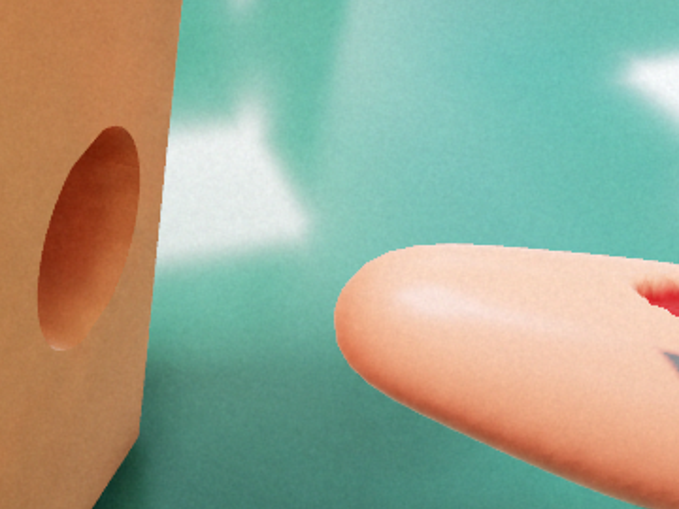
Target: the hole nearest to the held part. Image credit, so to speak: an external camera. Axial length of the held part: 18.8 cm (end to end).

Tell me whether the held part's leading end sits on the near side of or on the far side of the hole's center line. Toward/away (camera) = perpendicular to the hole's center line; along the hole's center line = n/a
far side
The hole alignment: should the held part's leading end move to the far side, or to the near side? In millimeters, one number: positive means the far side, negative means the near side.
-9.6
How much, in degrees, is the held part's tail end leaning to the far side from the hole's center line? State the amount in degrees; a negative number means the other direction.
0
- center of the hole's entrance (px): (93, 242)
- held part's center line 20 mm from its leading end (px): (529, 352)
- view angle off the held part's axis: 86°
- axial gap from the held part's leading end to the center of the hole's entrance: 27.8 mm
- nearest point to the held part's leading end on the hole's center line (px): (328, 307)
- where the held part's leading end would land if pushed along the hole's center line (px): (120, 243)
